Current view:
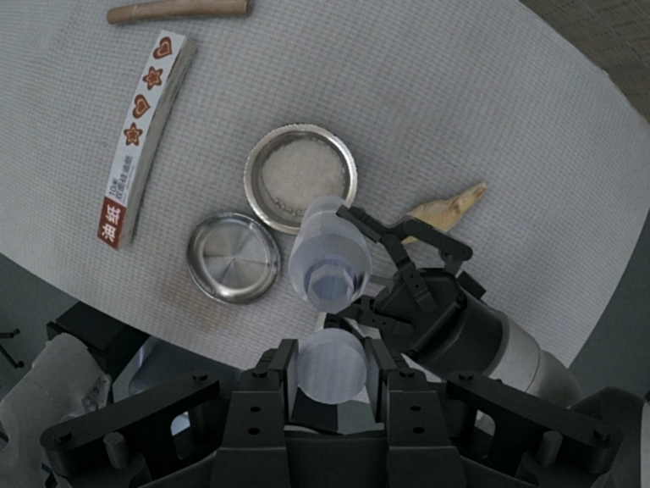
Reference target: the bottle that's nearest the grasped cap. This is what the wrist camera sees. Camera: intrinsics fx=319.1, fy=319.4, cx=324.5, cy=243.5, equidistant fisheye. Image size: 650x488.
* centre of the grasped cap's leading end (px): x=331, y=359
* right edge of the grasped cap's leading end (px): x=365, y=358
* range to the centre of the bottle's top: 17.6 cm
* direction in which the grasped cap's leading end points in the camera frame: [0.02, -0.02, 1.00]
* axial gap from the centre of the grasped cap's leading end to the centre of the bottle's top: 38.1 mm
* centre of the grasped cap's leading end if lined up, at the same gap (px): x=331, y=333
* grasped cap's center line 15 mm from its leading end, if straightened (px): x=332, y=380
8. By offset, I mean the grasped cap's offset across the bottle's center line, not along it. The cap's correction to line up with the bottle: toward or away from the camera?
Toward
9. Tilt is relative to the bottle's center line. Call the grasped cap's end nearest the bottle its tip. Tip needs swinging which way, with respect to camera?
Toward the camera.
